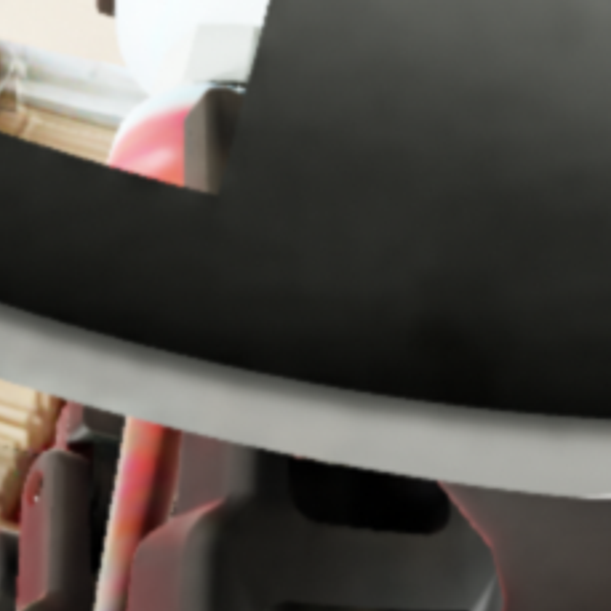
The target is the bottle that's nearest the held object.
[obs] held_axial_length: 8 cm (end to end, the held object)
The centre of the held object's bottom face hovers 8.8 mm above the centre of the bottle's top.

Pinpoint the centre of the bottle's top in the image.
(219, 134)

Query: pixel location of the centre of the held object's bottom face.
(208, 162)

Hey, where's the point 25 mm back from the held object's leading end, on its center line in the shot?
(188, 273)

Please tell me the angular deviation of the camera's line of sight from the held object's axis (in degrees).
39

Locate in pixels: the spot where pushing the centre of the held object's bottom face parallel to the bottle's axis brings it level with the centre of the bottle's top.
(216, 125)

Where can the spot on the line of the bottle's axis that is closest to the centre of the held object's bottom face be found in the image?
(211, 171)

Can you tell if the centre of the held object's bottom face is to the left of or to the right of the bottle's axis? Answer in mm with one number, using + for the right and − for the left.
-0.8

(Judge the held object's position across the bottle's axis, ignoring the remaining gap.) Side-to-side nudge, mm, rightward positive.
0.8 mm

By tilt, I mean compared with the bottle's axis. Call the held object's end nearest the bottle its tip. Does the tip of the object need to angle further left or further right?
Further right

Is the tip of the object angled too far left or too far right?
Too far left

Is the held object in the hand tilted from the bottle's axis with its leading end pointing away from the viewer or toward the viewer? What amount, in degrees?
7 deg away

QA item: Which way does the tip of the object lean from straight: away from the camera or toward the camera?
The tip leans 7° away from the camera.

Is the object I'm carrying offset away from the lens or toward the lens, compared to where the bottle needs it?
It's offset toward the lens.
